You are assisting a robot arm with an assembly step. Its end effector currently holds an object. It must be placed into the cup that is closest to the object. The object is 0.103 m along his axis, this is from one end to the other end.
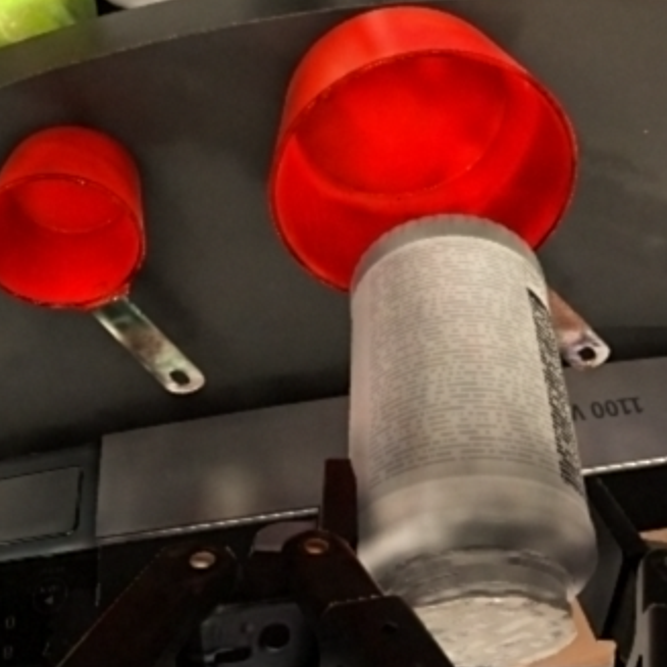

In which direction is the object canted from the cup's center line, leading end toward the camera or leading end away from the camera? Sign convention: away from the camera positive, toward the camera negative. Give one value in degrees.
4
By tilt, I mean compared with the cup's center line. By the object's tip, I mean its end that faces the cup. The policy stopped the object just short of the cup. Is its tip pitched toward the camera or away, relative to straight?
Its tip is pitched away from the camera.
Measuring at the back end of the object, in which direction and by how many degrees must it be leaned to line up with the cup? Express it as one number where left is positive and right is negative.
-7°
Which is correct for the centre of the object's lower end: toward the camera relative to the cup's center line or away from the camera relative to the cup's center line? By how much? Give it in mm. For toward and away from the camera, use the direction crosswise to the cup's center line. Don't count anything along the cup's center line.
Away, 9.8 mm
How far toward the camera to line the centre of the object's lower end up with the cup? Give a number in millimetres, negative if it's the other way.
9.8
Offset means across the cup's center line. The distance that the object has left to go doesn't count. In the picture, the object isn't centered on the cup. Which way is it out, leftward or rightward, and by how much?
Leftward, 2.9 mm
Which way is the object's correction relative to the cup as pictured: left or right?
Right
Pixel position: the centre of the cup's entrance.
(428, 191)
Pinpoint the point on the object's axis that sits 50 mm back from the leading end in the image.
(460, 427)
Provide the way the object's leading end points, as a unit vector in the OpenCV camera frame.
[0.02, -0.86, 0.51]
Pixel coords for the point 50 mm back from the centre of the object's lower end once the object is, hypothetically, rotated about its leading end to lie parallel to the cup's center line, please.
(489, 430)
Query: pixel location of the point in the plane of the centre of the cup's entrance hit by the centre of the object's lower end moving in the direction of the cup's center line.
(426, 218)
